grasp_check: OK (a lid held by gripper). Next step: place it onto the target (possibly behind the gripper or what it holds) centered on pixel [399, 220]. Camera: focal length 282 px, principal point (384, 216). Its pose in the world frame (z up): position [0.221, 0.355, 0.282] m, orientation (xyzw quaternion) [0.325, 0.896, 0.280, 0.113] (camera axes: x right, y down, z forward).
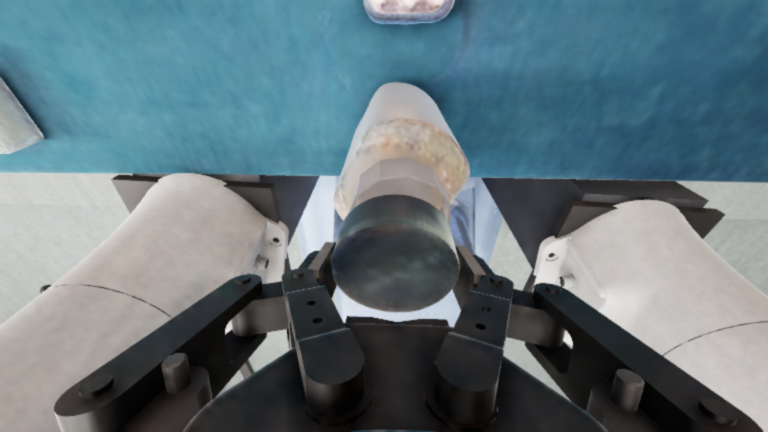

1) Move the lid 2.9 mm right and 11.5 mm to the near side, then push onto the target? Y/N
Yes. It's already straight, so go ahead.
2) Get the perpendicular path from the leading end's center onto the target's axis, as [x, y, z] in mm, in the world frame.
[-9.3, -7.4, 0.0]
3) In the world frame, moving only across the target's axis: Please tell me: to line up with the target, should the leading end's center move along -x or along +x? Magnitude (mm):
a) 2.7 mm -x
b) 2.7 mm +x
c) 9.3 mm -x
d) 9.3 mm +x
c
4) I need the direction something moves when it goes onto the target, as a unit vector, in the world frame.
[0.00, 0.00, -1.00]
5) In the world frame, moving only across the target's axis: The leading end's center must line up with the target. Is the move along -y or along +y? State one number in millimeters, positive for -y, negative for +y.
7.4
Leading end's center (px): (395, 241)
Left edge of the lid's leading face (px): (340, 242)
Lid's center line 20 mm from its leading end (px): (394, 268)
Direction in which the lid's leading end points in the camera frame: [0.04, -0.58, 0.81]
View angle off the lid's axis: 41 deg
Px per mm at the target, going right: 1.9
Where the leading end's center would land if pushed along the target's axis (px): (395, 237)
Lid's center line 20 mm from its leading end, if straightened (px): (395, 268)
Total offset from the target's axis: 11.9 mm
